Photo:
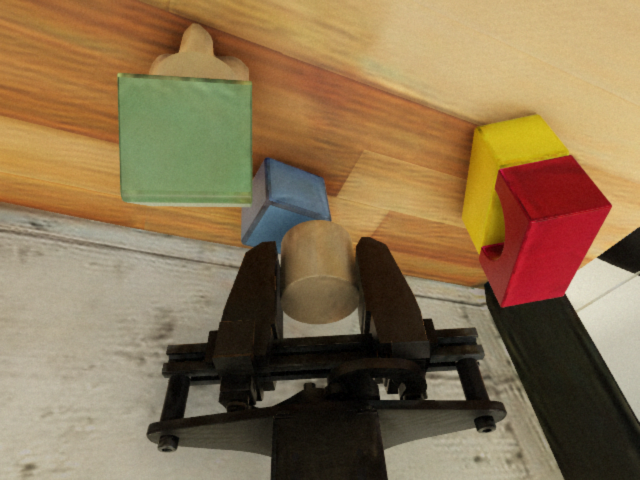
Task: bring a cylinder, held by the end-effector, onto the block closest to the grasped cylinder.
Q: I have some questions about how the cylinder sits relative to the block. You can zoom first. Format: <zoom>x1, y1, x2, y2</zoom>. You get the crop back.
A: <zoom>260, 120, 480, 340</zoom>
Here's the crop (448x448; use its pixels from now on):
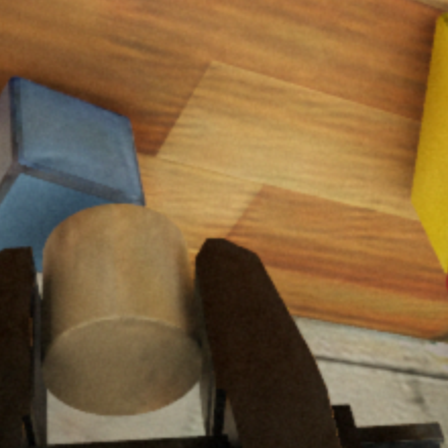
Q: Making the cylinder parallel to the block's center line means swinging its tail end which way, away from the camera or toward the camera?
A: Away
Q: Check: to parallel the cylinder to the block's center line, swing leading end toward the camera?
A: Yes
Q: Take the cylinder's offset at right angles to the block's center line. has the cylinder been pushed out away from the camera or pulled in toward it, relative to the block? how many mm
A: pulled in toward the camera, 1 mm
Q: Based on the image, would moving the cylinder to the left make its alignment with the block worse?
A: No
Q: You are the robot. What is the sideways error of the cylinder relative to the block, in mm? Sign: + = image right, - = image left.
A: +12 mm
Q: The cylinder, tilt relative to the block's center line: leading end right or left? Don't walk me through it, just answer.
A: Right
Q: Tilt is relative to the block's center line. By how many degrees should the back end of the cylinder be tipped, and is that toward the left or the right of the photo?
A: 4°, toward the right.
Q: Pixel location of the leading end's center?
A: (115, 255)
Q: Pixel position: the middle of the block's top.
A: (53, 231)
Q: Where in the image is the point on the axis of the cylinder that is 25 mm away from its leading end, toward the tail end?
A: (121, 354)
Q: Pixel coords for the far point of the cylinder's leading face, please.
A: (119, 303)
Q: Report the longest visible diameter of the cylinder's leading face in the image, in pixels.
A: 145 px
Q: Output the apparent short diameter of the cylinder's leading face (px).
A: 102 px
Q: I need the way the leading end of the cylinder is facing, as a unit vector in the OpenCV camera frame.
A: [-0.05, -0.70, 0.71]
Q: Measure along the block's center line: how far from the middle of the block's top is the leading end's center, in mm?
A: 10 mm
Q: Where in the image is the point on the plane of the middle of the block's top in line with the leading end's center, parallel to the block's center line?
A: (110, 220)
